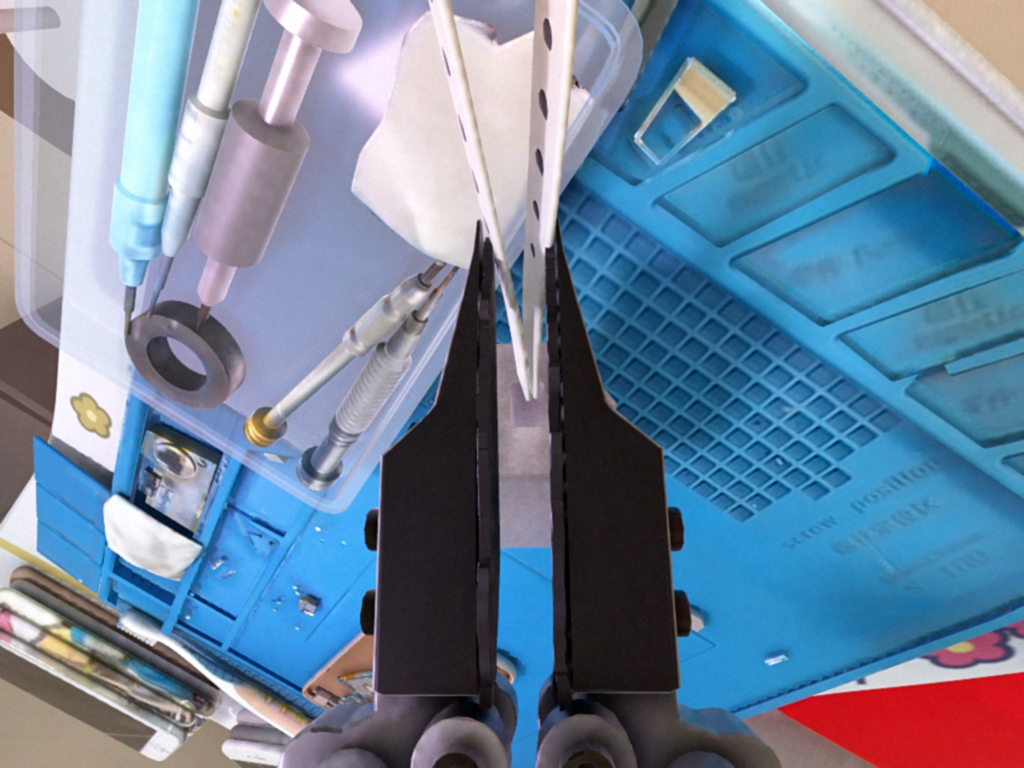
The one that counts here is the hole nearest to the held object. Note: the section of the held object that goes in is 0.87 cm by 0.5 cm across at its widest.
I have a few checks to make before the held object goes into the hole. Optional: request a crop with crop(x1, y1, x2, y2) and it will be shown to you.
crop(420, 280, 600, 460)
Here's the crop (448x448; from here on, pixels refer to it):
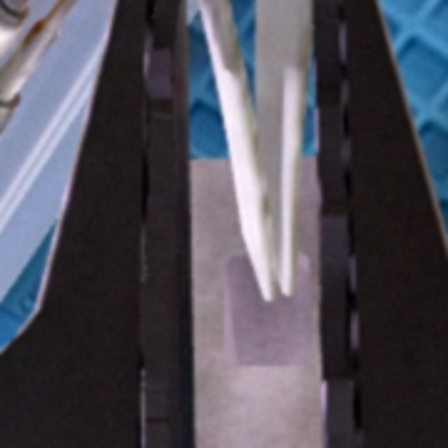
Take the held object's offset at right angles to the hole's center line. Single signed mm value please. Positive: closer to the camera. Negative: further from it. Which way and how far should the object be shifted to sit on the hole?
3.2
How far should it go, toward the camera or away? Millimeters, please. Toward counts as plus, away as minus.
+3.2 mm
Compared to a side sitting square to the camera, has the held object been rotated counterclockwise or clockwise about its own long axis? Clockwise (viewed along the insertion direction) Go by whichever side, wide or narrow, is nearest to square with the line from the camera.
counterclockwise
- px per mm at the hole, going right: 11.7
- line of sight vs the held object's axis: 28 deg
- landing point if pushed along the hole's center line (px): (270, 277)
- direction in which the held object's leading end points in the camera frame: [0.06, 0.47, 0.88]
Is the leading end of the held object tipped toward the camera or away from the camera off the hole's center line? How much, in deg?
4 deg away
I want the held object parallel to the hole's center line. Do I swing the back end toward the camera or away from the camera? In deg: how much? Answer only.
4 deg away
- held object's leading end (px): (269, 260)
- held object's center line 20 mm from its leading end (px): (260, 132)
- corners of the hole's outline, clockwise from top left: (225, 255), (309, 253), (311, 365), (223, 366)
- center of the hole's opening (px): (267, 308)
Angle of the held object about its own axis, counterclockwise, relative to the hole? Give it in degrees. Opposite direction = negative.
+16
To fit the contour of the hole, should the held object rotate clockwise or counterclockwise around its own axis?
clockwise
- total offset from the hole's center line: 3.2 mm
